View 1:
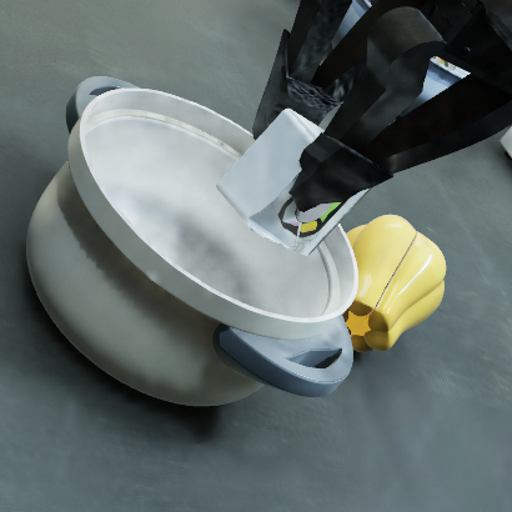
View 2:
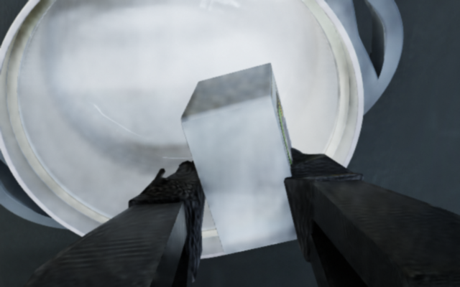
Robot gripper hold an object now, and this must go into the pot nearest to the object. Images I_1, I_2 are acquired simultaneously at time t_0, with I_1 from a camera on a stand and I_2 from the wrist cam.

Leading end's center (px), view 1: (261, 223)
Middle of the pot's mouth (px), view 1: (224, 197)
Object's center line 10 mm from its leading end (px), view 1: (280, 202)
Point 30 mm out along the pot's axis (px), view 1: (271, 136)
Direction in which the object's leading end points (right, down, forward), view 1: [-0.66, 0.73, 0.19]
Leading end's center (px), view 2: (251, 130)
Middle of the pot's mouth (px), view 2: (184, 129)
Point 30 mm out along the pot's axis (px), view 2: (185, 188)
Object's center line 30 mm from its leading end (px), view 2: (247, 170)
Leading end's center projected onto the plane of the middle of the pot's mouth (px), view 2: (248, 116)
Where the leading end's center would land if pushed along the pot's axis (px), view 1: (248, 239)
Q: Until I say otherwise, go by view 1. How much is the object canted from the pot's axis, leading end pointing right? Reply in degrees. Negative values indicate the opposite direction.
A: -5
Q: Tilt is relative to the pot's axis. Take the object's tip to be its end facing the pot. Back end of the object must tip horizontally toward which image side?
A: Left
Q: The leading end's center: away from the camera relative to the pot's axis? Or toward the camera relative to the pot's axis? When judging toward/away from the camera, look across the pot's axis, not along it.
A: Toward
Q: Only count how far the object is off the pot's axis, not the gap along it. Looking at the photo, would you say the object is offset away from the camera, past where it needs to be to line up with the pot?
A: No
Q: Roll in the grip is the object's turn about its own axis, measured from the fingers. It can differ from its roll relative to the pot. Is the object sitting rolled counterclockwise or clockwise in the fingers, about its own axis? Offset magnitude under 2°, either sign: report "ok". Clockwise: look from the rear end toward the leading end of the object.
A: Counterclockwise
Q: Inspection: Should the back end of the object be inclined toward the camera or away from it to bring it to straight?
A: The back end should be inclined 15° toward the camera.
